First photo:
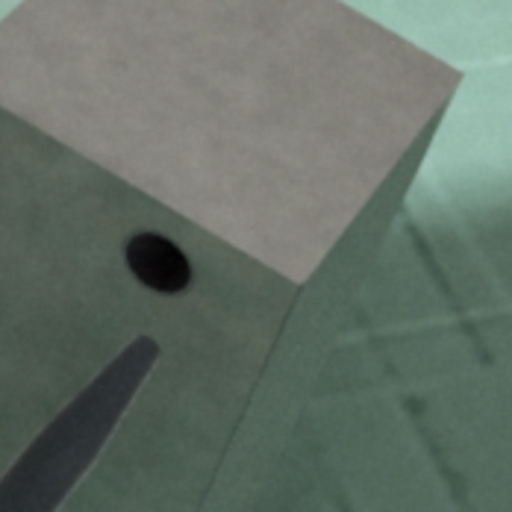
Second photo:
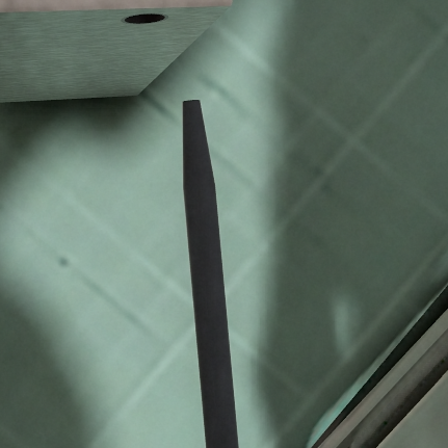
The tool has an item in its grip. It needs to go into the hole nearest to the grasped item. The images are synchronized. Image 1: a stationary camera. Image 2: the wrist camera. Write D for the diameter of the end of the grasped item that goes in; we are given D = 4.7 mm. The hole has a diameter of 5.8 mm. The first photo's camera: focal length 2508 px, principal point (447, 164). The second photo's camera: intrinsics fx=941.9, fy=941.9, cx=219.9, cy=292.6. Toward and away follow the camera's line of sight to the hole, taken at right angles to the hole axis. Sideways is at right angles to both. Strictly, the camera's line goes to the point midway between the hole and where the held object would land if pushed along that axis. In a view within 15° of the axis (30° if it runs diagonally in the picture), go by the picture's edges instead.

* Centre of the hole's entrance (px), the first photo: (158, 263)
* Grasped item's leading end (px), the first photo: (146, 348)
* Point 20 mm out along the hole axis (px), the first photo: (30, 413)
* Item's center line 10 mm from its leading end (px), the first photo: (80, 429)
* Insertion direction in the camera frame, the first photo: [0.39, -0.53, 0.75]
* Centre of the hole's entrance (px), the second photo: (144, 18)
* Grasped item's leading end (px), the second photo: (191, 101)
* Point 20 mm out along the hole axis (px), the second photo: (157, 159)
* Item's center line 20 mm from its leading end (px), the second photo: (204, 243)
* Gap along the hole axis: 12.6 mm
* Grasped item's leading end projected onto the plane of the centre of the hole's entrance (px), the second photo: (183, 9)
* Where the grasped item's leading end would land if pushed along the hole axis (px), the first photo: (222, 255)

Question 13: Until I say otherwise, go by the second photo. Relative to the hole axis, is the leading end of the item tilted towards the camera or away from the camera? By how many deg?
0.4° towards

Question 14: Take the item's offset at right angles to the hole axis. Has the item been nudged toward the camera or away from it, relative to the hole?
Toward it

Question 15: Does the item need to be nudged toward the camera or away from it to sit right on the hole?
Away from it

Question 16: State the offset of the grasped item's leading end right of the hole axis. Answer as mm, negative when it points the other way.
+5.5

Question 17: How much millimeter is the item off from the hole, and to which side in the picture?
5.5 mm to the right

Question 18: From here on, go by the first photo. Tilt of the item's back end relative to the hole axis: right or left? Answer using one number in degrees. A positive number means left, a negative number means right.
-0.3

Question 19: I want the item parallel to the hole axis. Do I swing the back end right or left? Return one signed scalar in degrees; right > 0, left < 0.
-0.3

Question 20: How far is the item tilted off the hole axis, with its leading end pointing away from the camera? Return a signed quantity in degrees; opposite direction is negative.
-0.3
